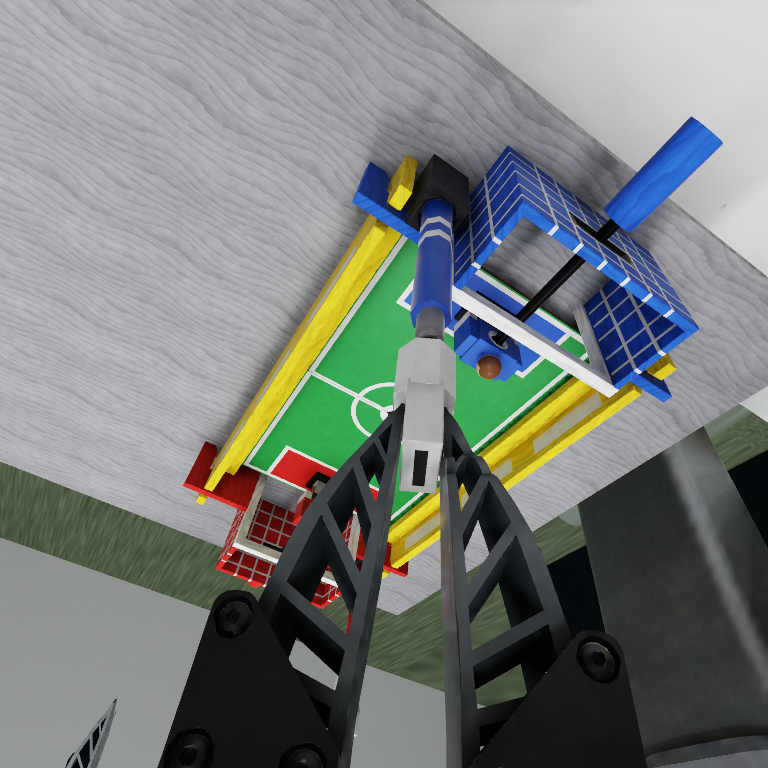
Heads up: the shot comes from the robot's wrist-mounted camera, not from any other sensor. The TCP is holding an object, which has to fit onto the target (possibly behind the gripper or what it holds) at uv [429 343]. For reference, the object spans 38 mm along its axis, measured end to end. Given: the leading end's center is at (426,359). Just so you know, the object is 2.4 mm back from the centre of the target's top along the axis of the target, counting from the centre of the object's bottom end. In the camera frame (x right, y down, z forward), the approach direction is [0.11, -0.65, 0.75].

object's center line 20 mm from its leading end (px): (423,411)
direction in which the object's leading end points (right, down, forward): [0.10, -0.70, 0.70]
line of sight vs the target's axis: 36°
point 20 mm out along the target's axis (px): (426,389)
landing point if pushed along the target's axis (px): (426,354)
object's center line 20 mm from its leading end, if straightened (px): (423,407)
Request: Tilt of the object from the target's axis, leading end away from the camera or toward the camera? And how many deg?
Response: 4° toward
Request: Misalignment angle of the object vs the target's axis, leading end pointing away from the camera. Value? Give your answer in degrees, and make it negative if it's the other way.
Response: -4
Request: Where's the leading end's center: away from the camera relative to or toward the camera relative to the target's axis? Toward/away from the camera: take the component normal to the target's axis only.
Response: away
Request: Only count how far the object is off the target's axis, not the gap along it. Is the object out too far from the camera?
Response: Yes
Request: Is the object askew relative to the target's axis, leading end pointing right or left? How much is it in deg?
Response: 0°
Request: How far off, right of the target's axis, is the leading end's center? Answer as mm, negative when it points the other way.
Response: -0.5
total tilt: 4°
